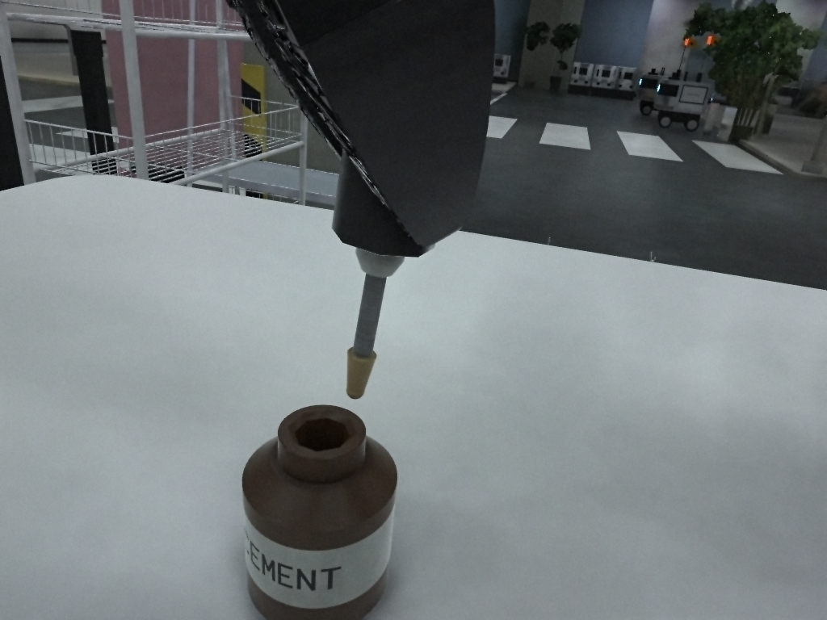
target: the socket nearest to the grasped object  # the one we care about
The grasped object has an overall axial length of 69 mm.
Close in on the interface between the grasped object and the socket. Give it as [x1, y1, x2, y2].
[260, 300, 440, 480]
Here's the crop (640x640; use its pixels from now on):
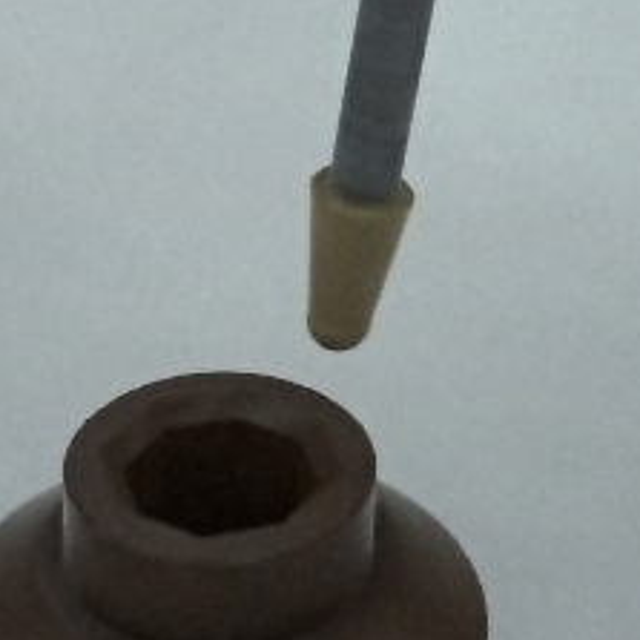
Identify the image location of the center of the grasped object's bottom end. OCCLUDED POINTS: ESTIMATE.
[334, 345]
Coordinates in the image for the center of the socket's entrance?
[222, 459]
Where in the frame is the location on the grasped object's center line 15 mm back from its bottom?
[367, 166]
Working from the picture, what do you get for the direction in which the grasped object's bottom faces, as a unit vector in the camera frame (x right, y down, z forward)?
[-0.19, 0.89, 0.40]
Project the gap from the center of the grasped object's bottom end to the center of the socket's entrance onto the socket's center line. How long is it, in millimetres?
5.8 mm
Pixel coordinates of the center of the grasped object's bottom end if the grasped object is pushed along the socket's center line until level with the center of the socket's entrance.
[331, 411]
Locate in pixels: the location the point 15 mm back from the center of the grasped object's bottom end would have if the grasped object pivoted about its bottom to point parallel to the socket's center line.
[343, 165]
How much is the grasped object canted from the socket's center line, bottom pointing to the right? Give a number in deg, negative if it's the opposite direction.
-6
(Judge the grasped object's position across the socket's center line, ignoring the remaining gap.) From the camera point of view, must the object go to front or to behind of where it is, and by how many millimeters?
To front, 5.9 mm
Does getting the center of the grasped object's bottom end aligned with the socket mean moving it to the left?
yes
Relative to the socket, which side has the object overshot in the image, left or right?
Right
